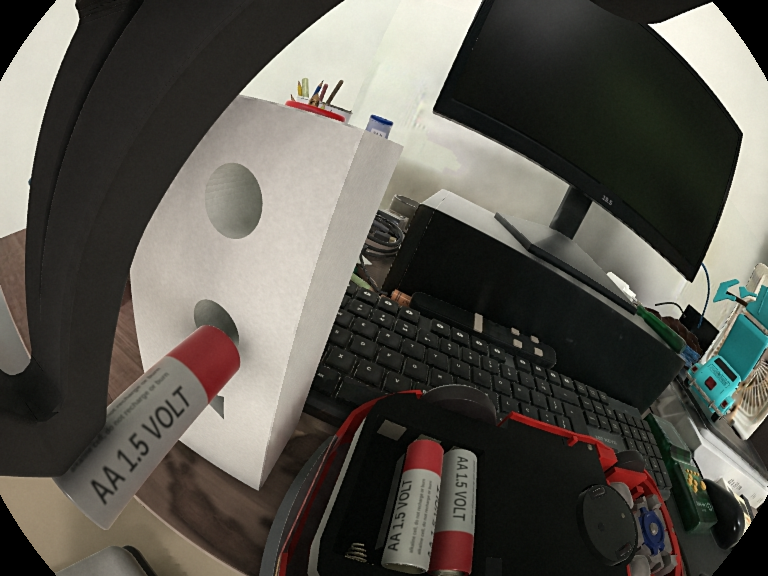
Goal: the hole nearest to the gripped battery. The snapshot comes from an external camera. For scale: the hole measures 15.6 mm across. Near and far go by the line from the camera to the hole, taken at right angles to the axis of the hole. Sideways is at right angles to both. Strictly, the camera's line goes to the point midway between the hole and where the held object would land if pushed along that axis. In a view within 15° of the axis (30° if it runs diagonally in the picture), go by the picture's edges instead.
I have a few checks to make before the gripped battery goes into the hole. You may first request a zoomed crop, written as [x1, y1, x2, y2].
[50, 270, 330, 550]
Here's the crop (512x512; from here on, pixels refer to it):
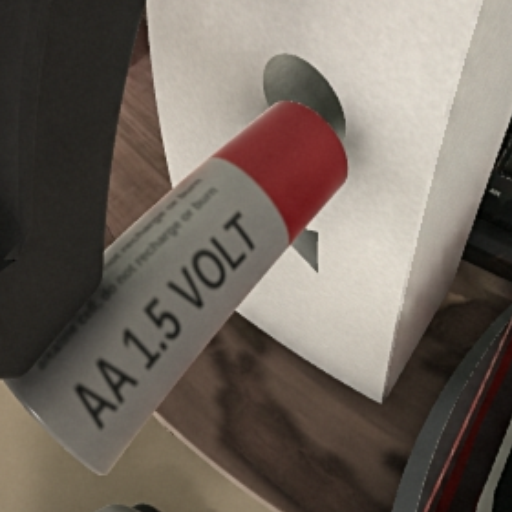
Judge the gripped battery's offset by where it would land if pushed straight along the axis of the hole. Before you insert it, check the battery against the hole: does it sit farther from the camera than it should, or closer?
Closer
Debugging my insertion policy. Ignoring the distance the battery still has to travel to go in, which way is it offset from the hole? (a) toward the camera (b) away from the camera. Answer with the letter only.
a
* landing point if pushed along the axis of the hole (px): (328, 126)
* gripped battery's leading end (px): (314, 139)
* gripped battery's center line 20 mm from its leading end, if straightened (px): (215, 231)
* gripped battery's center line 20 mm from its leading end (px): (217, 233)
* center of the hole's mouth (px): (302, 105)
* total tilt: 1°
